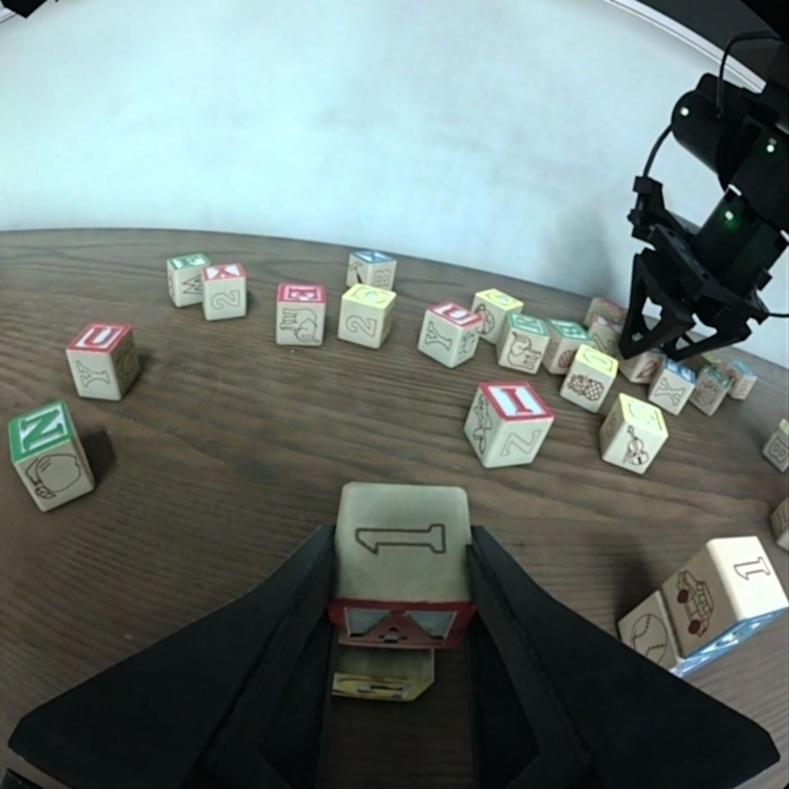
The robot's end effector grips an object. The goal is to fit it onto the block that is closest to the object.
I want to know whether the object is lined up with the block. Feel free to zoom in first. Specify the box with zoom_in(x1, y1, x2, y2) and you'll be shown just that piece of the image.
zoom_in(260, 390, 540, 670)
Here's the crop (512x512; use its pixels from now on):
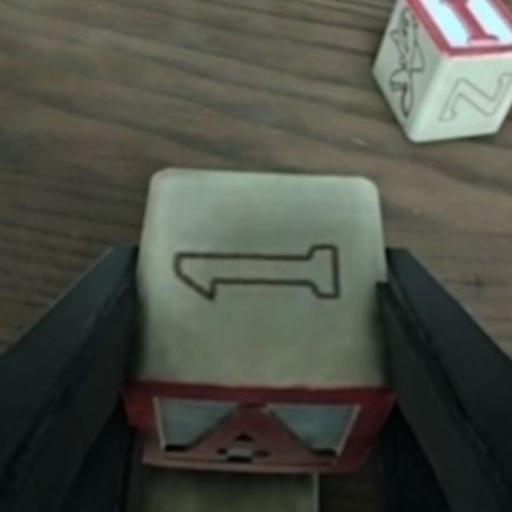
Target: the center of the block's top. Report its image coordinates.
(219, 428)
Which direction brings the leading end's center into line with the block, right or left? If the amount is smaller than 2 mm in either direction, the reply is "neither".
neither
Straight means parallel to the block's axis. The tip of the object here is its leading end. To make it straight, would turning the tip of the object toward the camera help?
Yes
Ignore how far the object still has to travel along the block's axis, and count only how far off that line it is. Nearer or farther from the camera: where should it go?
nearer
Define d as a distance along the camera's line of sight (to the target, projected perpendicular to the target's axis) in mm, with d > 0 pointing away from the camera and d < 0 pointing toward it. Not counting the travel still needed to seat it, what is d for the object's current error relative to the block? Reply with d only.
8.0
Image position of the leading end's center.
(252, 377)
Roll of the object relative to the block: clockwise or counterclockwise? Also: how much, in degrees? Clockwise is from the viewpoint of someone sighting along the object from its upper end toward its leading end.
0°
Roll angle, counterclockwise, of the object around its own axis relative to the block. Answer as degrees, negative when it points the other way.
0
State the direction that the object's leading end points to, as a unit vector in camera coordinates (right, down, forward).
[-0.04, 0.80, 0.60]
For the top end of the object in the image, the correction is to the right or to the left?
right
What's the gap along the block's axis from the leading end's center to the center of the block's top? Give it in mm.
4.1 mm
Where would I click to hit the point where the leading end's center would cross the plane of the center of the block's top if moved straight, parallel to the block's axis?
(247, 388)
